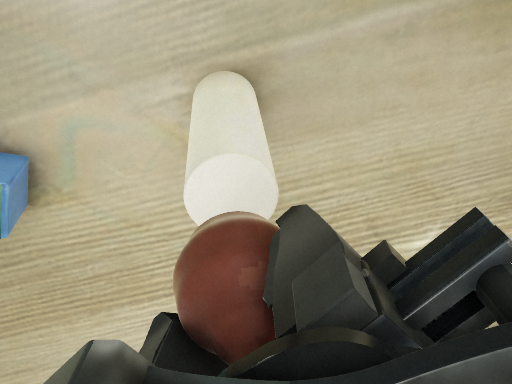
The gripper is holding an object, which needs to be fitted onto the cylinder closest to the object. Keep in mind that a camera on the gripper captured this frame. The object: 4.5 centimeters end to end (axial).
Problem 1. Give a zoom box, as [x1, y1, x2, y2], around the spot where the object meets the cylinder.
[90, 70, 400, 380]
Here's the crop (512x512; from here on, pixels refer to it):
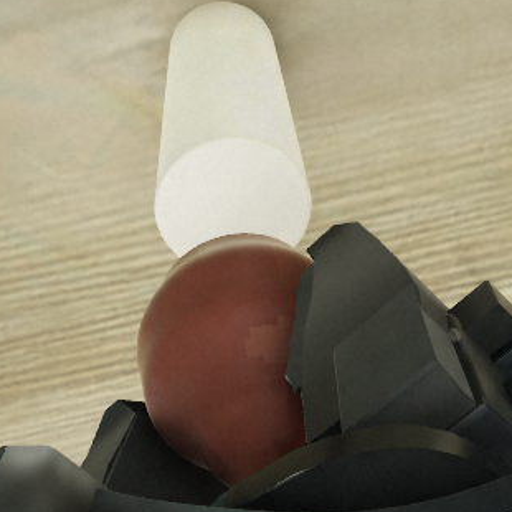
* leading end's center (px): (238, 300)
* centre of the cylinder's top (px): (234, 212)
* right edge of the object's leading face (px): (318, 289)
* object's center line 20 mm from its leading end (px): (258, 388)
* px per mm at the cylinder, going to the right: 5.4
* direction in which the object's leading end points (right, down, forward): [-0.17, -0.49, 0.85]
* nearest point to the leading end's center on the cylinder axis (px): (240, 298)
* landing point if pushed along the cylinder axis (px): (232, 214)
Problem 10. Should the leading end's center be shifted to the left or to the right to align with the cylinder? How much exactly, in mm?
0.4 mm right
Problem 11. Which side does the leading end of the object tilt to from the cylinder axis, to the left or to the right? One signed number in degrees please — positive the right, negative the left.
-5
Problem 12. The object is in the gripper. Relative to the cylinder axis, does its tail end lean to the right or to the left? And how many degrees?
5 degrees right
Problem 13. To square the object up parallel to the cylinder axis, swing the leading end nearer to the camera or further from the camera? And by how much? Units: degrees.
1 degree further
